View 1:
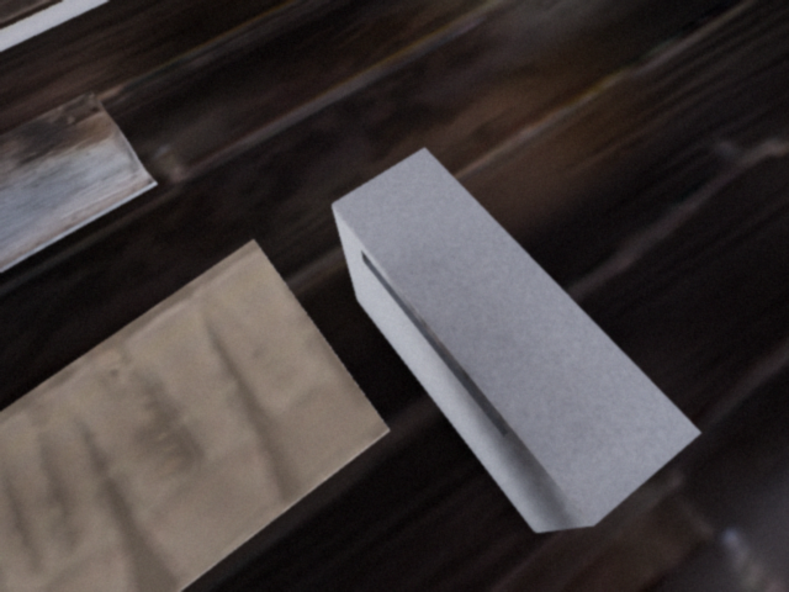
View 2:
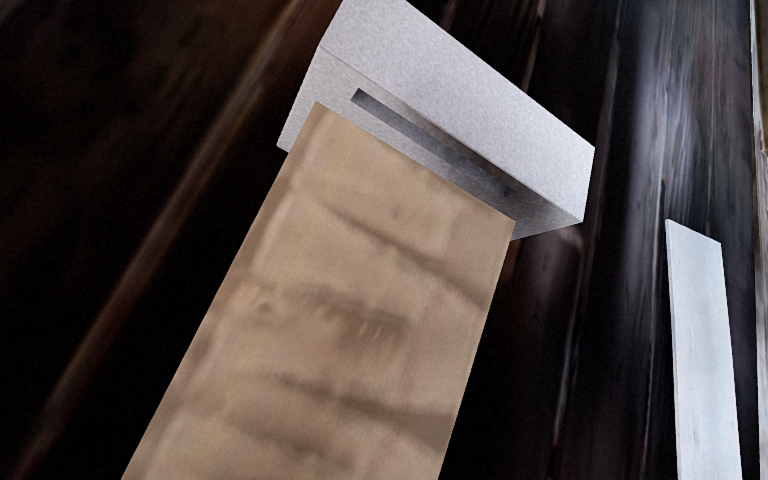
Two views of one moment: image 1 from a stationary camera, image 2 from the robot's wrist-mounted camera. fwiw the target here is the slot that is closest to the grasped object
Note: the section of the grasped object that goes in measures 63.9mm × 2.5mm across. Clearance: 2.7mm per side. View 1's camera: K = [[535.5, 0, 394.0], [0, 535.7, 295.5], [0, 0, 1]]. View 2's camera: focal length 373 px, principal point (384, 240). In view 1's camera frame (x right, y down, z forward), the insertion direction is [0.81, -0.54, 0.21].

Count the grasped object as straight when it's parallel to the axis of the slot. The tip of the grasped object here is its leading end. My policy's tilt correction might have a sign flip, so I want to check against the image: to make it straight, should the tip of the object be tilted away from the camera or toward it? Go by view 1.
The tip should be tilted away from the camera.
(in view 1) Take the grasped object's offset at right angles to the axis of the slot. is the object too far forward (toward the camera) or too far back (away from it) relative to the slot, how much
too far forward, 17 mm
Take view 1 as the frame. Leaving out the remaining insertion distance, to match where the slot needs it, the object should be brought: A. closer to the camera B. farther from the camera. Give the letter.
B
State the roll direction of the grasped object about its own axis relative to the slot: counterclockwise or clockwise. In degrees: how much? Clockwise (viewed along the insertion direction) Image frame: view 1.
1 degree counterclockwise
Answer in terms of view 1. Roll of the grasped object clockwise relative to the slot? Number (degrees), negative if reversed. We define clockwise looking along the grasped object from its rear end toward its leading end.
-1
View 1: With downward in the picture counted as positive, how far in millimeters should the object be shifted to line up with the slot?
+19 mm
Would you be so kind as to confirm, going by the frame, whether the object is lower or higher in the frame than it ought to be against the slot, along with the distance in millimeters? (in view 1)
Higher, 19 mm
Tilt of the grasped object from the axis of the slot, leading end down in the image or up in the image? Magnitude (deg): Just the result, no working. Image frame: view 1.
2 degrees up
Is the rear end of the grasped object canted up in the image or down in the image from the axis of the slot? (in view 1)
down
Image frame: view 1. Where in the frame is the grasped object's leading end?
(316, 327)
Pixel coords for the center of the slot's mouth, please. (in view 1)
(428, 337)
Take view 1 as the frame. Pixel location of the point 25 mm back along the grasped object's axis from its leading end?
(233, 387)
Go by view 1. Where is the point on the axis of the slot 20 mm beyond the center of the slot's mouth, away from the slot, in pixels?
(371, 376)
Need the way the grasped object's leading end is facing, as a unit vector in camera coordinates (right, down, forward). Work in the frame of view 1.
[0.80, -0.58, 0.13]
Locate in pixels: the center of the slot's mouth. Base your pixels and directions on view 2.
(438, 148)
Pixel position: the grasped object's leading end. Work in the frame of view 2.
(423, 168)
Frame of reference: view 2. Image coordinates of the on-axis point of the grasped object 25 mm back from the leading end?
(389, 253)
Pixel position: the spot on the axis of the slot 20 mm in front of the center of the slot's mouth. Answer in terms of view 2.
(422, 196)
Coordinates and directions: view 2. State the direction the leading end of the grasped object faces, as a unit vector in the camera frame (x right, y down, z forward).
[0.36, -0.89, 0.26]
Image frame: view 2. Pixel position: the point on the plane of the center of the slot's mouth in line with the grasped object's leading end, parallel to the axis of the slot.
(449, 95)
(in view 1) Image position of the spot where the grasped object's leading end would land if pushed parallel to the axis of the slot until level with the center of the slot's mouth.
(400, 271)
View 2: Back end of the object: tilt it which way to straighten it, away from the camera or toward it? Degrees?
Toward the camera, 5°
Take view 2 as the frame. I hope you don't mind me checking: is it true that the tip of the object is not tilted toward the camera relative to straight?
No
